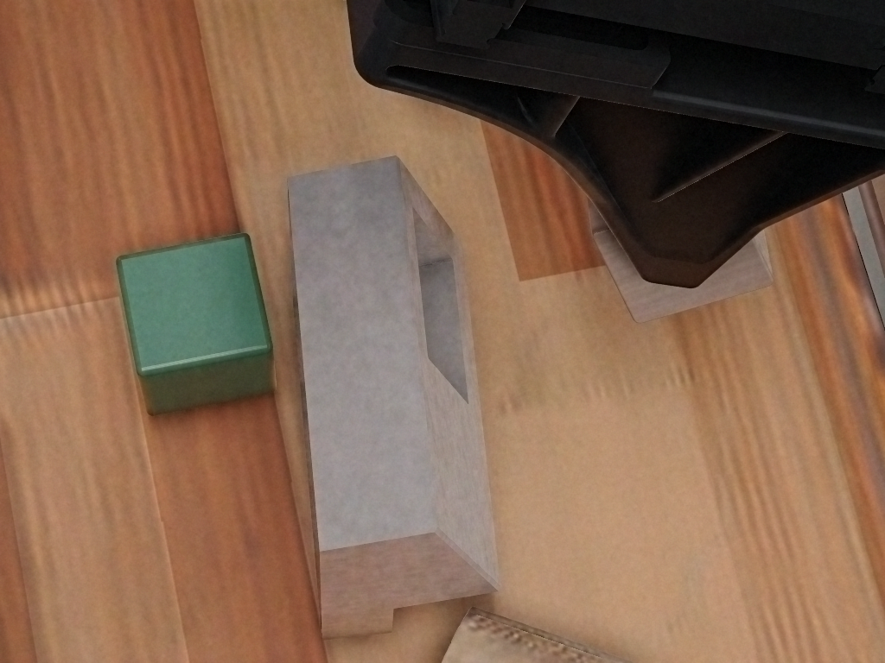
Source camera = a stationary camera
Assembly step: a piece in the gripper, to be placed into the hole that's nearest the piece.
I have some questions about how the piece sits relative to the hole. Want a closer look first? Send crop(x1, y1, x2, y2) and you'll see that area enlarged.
crop(230, 0, 720, 490)
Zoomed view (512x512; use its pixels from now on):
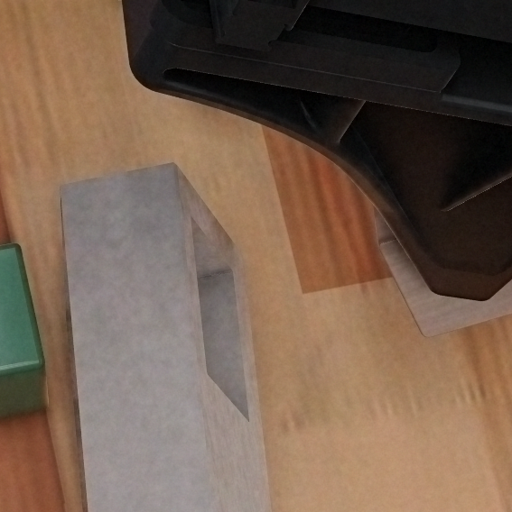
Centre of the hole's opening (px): (220, 320)
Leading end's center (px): (392, 236)
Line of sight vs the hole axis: 78 deg
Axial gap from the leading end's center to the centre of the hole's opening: 36 mm
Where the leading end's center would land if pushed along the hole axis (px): (212, 271)
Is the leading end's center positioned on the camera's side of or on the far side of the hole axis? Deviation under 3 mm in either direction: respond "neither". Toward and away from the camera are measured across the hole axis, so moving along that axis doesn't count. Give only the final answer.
neither
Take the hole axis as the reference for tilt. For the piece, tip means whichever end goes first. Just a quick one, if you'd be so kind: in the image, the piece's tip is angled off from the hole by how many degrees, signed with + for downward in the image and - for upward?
+6°
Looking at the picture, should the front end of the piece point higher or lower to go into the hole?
higher
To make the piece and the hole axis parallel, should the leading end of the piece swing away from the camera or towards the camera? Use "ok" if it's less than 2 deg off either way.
ok
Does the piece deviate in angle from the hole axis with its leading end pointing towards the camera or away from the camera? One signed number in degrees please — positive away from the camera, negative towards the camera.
1
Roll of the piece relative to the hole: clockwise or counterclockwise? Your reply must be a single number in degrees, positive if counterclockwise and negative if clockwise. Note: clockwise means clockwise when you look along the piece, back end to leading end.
-21
